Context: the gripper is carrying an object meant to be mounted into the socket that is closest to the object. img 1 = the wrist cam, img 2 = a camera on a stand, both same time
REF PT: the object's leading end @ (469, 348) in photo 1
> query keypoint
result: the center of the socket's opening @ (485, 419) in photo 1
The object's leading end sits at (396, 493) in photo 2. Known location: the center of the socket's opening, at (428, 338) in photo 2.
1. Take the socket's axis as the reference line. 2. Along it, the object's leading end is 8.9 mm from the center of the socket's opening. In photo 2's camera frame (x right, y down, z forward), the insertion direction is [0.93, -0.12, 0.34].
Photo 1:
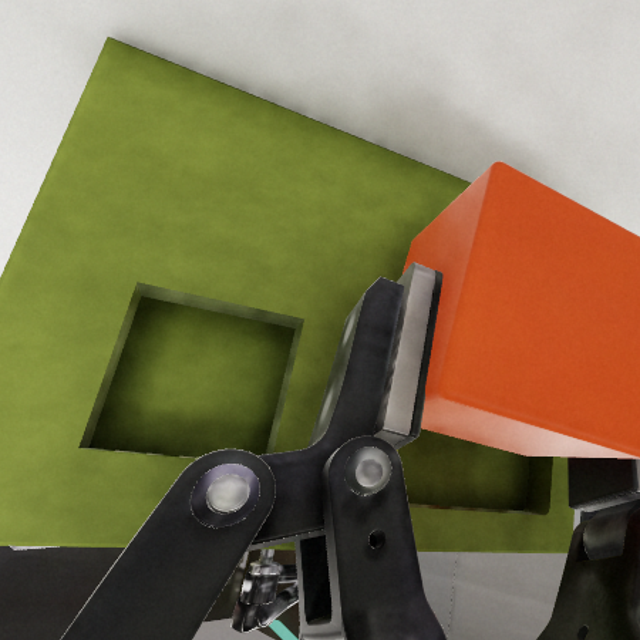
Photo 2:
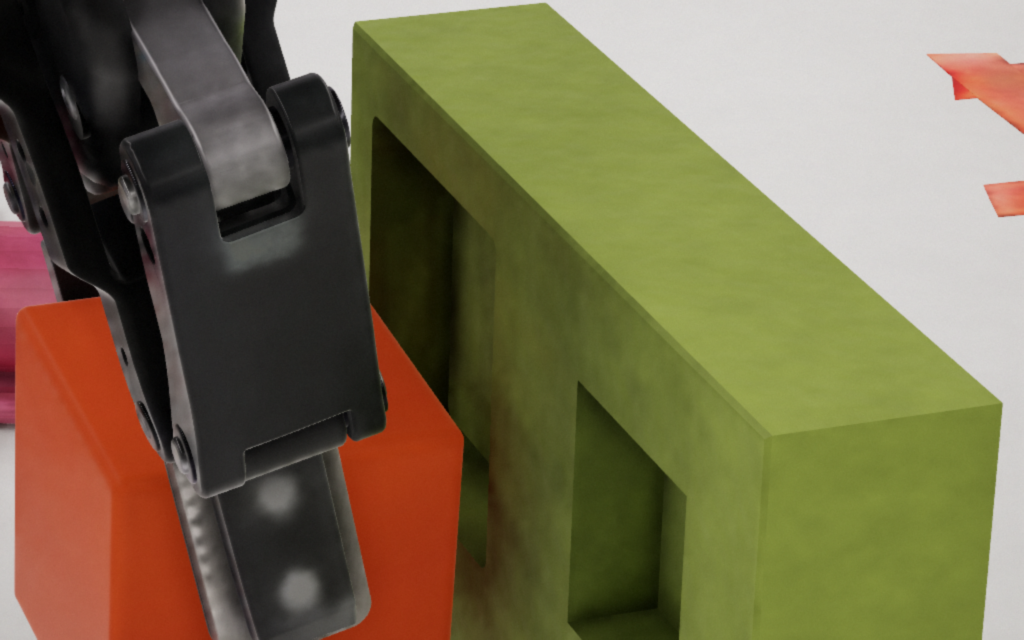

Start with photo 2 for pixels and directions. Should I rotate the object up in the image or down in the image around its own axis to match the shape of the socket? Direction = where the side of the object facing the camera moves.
Up
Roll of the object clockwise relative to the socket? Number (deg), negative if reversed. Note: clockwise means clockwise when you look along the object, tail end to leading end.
6
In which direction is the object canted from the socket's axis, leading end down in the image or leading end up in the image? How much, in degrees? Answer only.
1 deg up
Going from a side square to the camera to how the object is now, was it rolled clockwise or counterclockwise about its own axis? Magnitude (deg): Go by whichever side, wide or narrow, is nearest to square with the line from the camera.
34 deg clockwise
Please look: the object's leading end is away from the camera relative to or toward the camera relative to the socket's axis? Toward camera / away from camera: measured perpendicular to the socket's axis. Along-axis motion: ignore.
Toward
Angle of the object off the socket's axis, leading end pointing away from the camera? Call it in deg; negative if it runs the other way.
0
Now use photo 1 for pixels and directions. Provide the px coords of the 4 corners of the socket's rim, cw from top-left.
(419, 318), (560, 353), (549, 515), (389, 506)
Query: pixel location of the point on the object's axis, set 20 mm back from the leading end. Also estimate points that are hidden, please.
(505, 335)
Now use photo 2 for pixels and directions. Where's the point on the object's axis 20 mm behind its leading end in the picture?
(263, 514)
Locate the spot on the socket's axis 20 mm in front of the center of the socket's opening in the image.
(296, 355)
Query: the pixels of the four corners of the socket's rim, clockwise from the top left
(372, 112), (496, 241), (485, 572), (366, 425)
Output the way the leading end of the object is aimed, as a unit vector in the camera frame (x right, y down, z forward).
[0.93, -0.13, 0.35]
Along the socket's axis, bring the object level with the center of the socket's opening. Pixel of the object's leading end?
(454, 485)
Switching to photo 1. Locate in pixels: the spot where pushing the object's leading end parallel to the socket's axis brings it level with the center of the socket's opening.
(456, 353)
